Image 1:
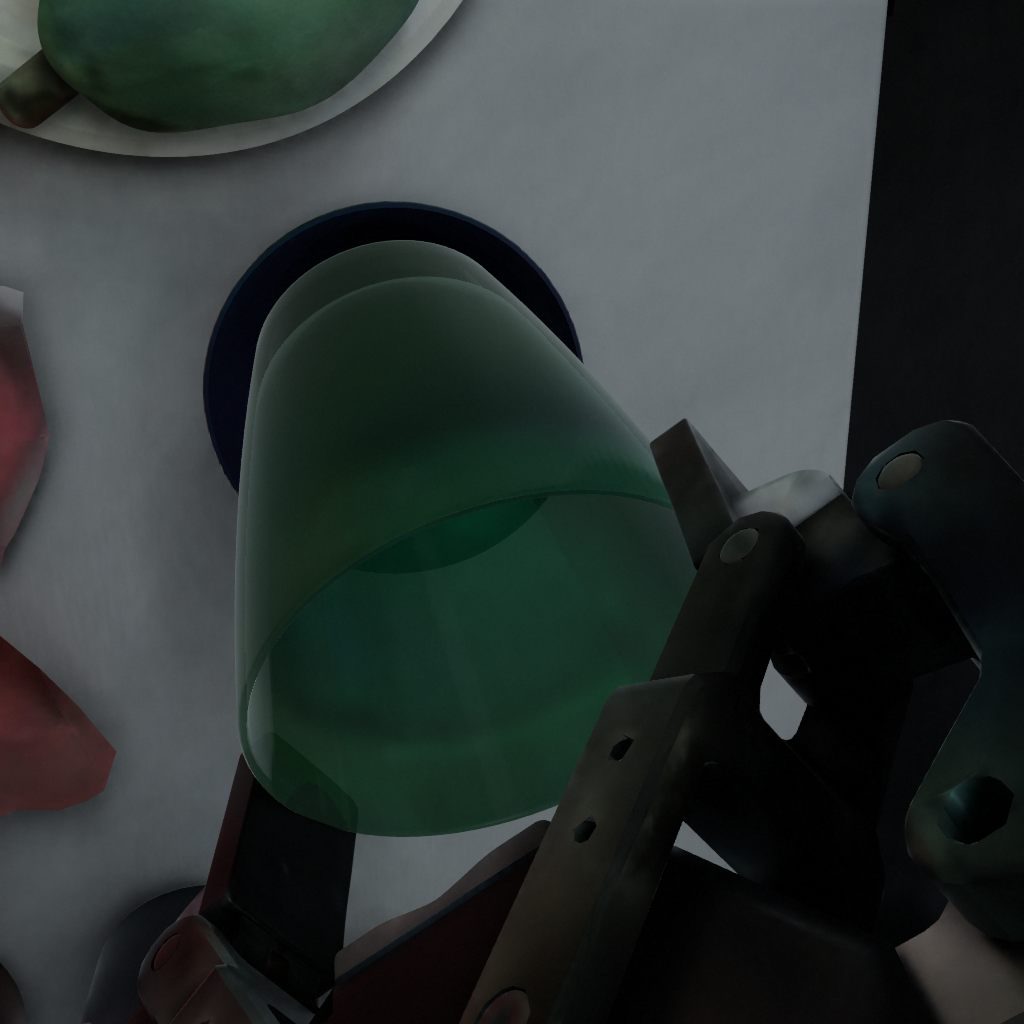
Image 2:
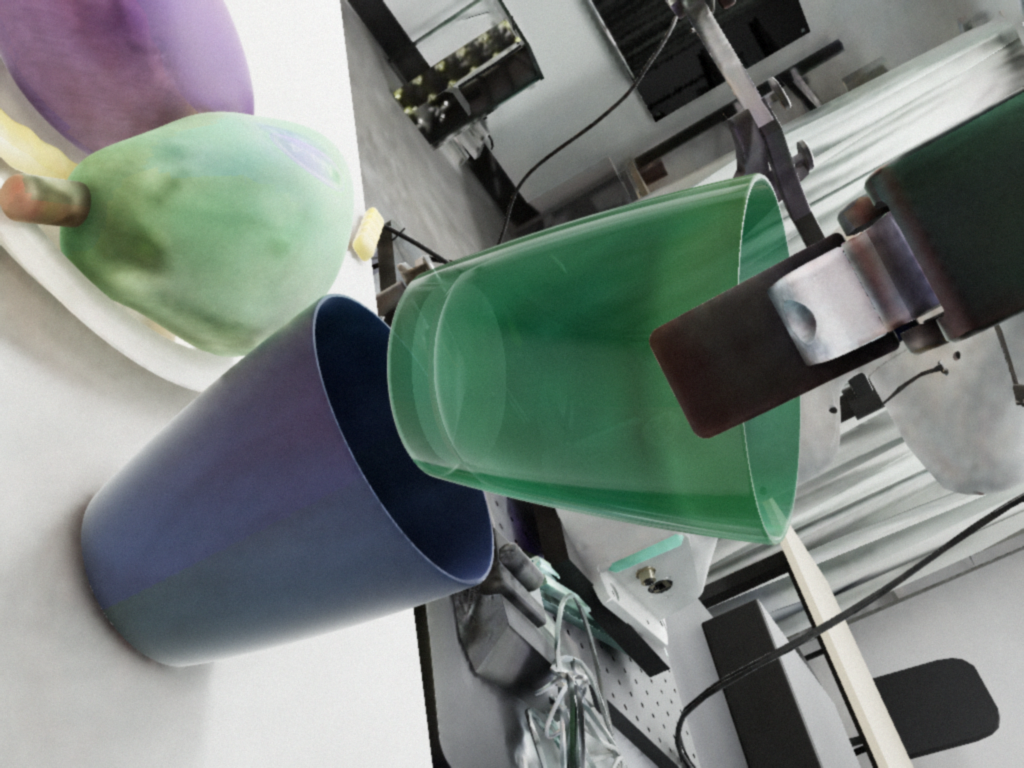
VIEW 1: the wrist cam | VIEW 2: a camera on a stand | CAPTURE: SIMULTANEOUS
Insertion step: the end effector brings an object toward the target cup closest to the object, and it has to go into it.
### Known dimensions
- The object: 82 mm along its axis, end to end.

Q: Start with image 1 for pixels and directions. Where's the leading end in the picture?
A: (386, 352)

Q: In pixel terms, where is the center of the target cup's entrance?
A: (398, 396)

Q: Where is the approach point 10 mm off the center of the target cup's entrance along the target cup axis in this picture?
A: (402, 409)

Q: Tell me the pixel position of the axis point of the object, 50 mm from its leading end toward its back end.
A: (456, 530)

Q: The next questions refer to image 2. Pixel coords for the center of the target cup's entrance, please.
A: (407, 436)

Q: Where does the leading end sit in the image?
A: (436, 374)

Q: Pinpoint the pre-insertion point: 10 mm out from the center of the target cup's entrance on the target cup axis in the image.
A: (442, 417)

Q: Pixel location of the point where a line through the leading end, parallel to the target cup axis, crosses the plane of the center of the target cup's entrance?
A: (397, 395)

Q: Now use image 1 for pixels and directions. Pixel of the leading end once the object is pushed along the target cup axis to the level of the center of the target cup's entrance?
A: (383, 339)

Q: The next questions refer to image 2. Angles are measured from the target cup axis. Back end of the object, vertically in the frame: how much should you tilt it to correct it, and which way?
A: 23°, up

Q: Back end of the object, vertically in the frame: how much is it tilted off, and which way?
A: 23°, down

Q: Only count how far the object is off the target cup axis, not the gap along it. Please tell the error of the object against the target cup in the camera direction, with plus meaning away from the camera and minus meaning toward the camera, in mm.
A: +7.1 mm

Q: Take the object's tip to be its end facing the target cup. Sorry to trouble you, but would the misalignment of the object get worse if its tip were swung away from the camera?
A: Yes
